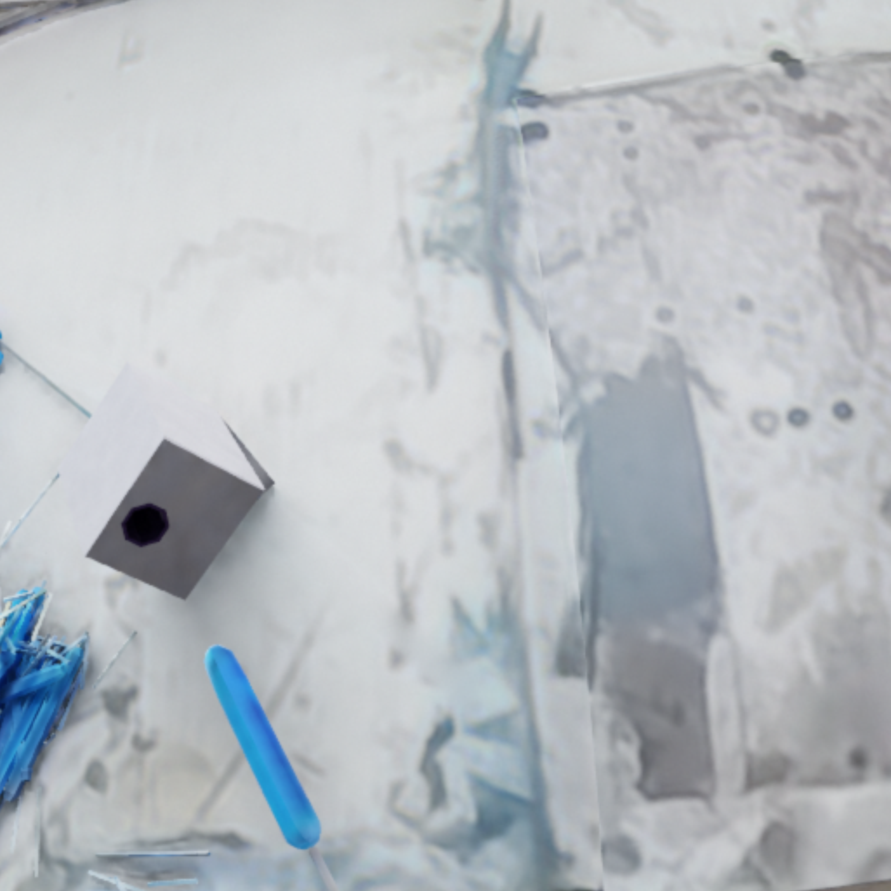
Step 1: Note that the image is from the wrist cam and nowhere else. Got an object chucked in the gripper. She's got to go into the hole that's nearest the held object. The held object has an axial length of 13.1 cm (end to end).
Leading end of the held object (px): [214, 650]
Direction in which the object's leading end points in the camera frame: [-0.42, -0.65, 0.63]
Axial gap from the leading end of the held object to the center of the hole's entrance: 40.2 mm
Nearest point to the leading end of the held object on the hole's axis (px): [192, 638]
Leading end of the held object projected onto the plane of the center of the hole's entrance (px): [164, 537]
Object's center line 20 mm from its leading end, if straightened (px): [246, 721]
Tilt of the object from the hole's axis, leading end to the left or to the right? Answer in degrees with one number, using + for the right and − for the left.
-1
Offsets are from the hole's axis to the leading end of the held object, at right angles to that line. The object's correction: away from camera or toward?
Toward the camera.
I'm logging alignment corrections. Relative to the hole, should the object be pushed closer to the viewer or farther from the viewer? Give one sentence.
It should be pushed closer to the viewer.
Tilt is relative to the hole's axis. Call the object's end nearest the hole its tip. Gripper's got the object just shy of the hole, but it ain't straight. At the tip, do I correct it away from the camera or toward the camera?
Away
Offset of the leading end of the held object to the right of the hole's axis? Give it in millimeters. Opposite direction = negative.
2.7
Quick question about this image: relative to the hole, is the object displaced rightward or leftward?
It's displaced rightward.
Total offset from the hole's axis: 5.3 mm
